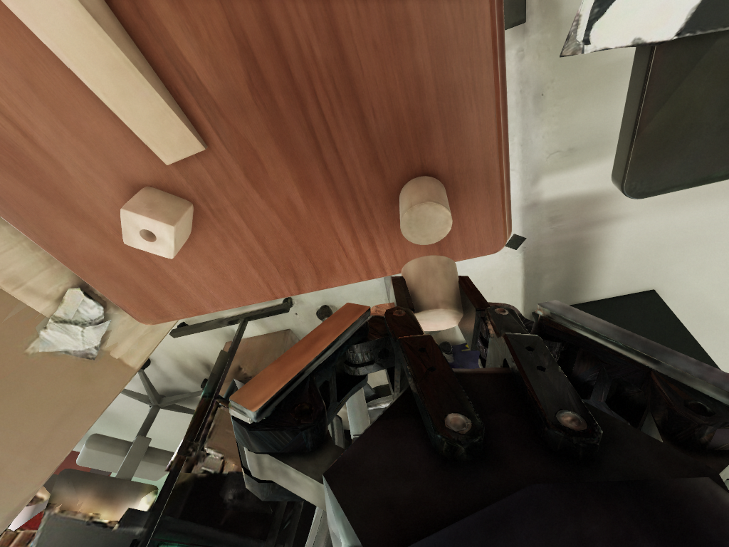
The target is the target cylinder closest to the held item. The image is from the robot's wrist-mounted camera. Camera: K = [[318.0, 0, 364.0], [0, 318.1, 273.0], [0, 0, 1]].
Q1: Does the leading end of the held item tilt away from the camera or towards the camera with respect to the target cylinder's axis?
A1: towards
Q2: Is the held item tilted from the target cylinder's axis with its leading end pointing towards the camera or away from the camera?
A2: towards
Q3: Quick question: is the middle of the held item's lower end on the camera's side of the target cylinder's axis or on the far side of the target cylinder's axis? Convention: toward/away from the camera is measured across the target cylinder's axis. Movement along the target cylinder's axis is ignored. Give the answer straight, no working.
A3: far side
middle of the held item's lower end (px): (428, 269)
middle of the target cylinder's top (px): (426, 225)
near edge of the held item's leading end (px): (426, 255)
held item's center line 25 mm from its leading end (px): (434, 313)
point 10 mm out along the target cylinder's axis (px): (427, 236)
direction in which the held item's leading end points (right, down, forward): [-0.01, -0.86, 0.50]
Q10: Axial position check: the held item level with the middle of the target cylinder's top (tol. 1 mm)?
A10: no
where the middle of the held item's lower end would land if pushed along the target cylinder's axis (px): (424, 242)
